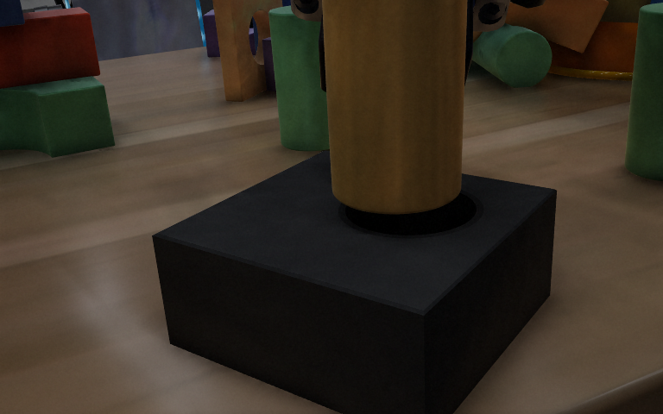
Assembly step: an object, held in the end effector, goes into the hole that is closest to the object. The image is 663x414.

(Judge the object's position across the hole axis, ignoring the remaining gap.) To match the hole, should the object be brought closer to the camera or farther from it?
Farther
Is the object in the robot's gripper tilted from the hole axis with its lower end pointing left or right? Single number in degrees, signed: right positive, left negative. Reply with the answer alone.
0
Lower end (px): x=396, y=189
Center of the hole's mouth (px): x=410, y=208
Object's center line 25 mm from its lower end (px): x=394, y=107
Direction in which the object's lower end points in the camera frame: [0.05, 0.92, 0.40]
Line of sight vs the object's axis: 68°
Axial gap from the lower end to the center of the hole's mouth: 6.6 mm
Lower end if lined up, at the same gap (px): x=409, y=187
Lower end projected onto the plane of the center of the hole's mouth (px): x=396, y=210
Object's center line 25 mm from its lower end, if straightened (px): x=394, y=107
